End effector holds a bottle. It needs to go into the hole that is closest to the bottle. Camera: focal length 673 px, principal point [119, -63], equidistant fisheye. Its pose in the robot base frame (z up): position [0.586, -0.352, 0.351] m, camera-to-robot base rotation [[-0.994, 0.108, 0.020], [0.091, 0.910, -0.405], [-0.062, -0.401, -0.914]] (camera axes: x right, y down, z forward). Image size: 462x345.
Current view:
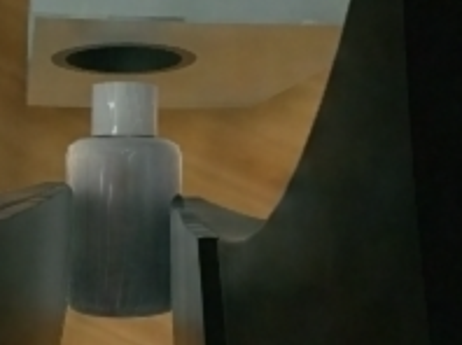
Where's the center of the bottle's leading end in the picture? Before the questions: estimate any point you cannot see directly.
[124, 85]
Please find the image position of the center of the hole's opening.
[124, 60]
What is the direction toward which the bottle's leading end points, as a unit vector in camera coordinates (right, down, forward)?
[0.01, -0.94, 0.34]
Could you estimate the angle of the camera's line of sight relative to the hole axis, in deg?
76.8°
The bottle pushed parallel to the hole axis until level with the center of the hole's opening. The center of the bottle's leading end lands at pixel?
[124, 55]
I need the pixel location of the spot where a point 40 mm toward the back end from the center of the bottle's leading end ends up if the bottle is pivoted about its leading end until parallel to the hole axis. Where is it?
[126, 304]
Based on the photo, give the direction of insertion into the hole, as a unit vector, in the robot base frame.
[-0.08, -1.00, 0.00]
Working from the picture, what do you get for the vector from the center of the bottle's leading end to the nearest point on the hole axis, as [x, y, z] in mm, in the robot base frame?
[0.2, 0.0, -4.0]
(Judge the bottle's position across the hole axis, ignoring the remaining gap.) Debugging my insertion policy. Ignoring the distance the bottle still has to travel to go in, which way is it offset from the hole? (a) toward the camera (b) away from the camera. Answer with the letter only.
a
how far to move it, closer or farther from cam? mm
farther, 4.0 mm
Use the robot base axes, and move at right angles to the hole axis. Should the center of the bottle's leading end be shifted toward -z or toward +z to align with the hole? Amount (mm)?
-z, 4.0 mm
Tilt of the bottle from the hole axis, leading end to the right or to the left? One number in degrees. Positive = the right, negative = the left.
+0.8
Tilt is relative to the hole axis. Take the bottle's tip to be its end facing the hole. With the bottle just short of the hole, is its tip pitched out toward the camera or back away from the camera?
Out toward the camera
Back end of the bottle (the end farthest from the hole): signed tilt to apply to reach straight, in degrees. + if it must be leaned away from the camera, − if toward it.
-3.7°
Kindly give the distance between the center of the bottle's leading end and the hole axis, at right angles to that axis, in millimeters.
4.0 mm
